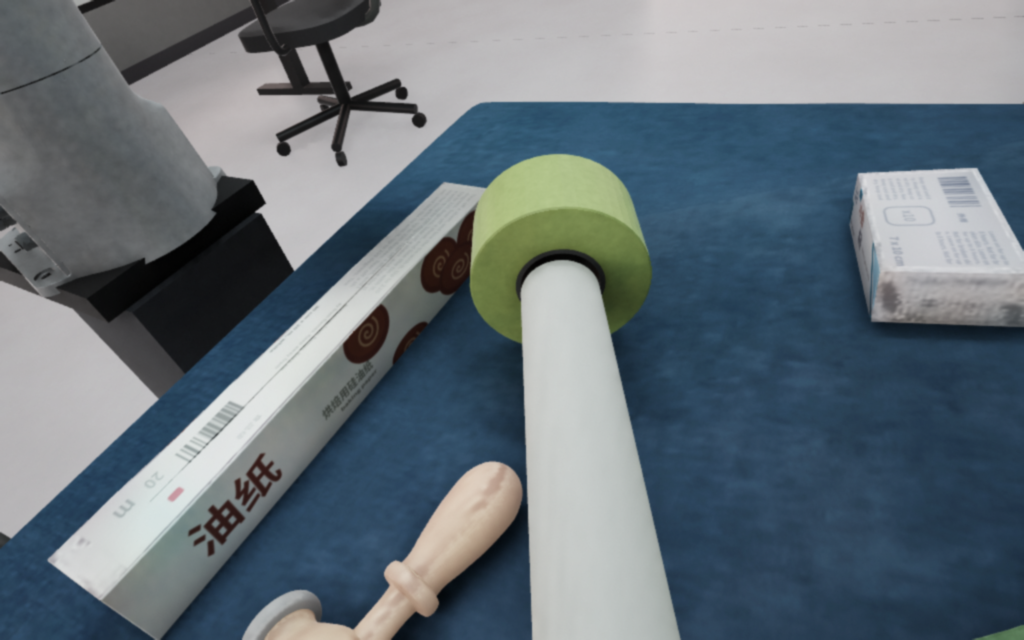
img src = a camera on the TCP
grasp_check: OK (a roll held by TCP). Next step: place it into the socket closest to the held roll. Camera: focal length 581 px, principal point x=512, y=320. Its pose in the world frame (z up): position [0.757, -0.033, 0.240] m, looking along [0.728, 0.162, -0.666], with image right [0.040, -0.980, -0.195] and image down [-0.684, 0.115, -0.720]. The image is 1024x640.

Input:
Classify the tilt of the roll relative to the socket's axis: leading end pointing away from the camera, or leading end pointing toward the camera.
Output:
away
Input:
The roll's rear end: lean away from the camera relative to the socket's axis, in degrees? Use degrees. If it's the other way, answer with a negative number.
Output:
-6
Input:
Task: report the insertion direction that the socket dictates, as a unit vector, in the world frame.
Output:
[1.00, 0.05, 0.00]
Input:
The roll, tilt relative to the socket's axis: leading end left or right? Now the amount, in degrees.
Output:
left, 1 degree
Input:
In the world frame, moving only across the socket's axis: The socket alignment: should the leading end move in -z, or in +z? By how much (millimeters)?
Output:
-z, 0.5 mm
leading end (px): x=560, y=293
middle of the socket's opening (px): x=560, y=285
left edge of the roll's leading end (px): x=521, y=298
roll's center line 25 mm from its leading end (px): x=564, y=327
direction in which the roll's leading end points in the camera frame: [-0.01, -0.60, 0.80]
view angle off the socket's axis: 40 degrees
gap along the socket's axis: 6.1 mm
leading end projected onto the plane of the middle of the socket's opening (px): x=559, y=285
